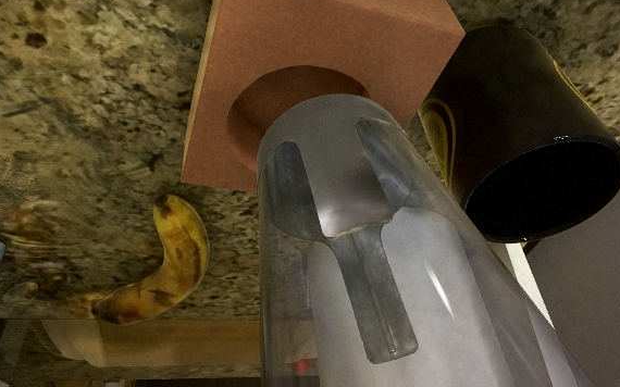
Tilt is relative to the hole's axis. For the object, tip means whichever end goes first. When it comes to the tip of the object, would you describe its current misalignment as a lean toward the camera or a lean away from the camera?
Away

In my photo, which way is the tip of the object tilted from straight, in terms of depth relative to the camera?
Away from the camera

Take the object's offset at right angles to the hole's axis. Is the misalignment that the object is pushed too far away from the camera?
No

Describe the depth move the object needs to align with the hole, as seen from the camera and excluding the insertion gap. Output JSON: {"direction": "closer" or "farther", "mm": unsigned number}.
{"direction": "farther", "mm": 7.0}

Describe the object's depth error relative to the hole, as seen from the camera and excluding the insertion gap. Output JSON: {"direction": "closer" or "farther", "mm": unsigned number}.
{"direction": "closer", "mm": 7.0}

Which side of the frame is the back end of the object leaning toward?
Right

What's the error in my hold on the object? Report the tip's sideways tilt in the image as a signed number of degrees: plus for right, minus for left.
-6°

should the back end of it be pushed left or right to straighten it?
left

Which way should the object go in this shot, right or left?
It should go left.
